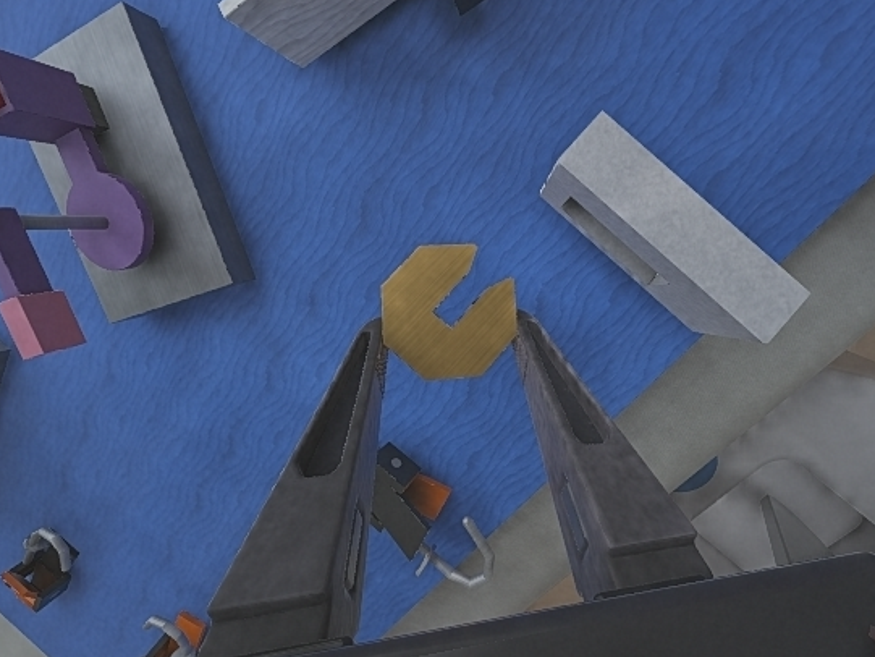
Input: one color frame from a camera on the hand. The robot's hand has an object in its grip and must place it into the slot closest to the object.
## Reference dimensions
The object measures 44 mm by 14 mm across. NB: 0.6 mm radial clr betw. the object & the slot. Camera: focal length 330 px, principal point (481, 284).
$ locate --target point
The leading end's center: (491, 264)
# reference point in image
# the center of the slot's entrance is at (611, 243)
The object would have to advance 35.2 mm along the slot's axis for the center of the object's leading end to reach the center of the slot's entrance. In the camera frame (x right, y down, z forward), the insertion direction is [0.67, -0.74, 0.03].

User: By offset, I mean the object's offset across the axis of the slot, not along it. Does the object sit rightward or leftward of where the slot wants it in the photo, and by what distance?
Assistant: Leftward, 27.0 mm

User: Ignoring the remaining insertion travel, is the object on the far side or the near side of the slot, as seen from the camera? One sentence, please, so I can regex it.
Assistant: It is on the near side.

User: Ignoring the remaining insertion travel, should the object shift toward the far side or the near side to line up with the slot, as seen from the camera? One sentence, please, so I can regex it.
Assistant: It should shift toward the far side.

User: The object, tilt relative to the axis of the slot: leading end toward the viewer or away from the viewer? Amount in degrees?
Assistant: away, 6°

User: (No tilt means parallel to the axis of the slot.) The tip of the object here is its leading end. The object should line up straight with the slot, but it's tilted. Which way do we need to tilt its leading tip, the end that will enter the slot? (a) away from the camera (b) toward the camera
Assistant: b

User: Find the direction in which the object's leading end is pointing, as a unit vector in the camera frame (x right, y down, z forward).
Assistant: [0.66, -0.74, 0.14]

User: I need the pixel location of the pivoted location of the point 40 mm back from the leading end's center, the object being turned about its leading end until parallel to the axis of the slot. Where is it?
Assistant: (416, 348)

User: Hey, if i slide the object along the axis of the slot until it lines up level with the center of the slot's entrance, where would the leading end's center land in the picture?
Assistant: (556, 192)
